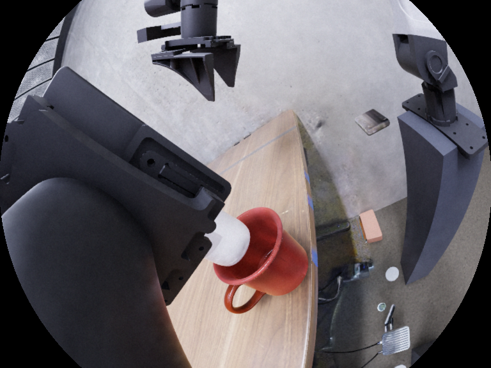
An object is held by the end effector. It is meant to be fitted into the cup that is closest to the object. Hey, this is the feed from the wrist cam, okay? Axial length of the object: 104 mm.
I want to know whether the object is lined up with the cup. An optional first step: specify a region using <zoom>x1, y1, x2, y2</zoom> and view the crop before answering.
<zoom>170, 180, 310, 320</zoom>
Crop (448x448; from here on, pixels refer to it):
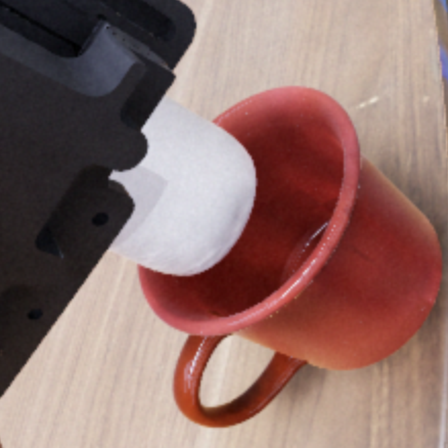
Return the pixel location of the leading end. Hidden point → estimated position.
(215,213)
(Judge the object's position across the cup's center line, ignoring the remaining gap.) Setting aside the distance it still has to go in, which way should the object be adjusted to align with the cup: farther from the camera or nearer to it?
Farther
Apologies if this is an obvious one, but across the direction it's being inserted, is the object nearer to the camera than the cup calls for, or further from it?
nearer
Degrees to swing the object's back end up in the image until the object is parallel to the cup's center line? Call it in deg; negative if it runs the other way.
7
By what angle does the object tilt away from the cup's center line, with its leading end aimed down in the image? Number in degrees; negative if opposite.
-7
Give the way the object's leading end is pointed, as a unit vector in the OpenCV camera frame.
[0.75, 0.55, 0.37]
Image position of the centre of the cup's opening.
(231,198)
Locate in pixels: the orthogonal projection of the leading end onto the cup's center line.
(224,192)
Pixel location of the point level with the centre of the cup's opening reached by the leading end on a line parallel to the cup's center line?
(223,218)
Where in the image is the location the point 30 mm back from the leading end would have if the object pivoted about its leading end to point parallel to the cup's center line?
(147,166)
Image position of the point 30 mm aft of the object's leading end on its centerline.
(137,173)
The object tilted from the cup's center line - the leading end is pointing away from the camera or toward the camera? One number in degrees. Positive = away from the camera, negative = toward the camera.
-6
